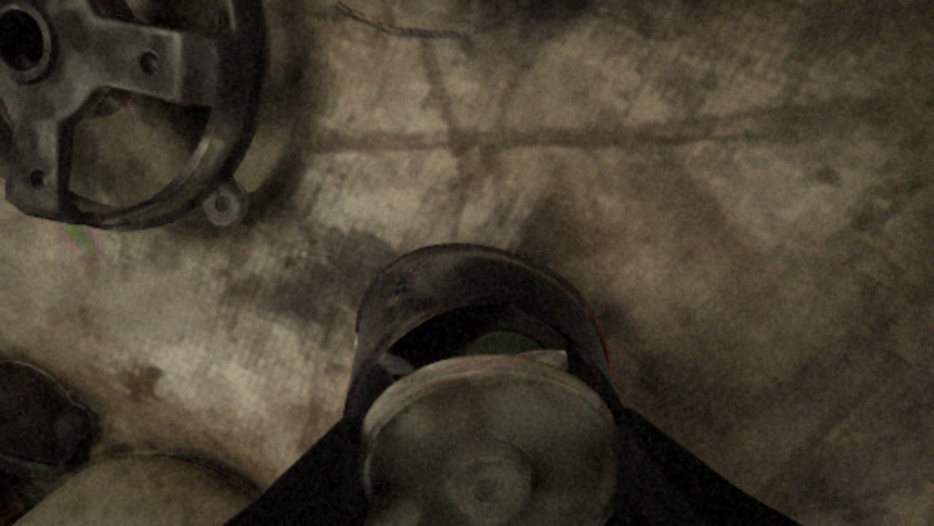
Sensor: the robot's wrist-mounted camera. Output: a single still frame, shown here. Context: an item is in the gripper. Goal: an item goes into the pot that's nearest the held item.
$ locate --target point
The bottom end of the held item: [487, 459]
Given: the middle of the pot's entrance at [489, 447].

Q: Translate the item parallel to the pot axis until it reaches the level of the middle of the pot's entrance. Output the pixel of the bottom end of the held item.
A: [518, 358]
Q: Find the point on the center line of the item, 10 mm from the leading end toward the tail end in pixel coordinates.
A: [491, 502]
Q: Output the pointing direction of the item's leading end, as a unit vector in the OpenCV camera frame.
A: [-0.03, -0.41, 0.91]
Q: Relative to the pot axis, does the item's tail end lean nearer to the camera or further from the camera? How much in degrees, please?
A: Further, 1°
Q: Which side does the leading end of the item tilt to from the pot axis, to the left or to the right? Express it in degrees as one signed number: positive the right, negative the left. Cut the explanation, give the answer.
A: -15
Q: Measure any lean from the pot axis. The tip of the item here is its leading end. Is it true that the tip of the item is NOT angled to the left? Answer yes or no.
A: no
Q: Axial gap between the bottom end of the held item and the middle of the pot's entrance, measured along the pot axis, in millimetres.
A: 36 mm
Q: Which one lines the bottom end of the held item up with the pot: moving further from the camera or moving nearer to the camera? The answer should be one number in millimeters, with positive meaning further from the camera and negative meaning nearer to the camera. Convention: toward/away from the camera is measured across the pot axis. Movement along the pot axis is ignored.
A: 25
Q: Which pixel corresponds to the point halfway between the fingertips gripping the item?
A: [487, 442]
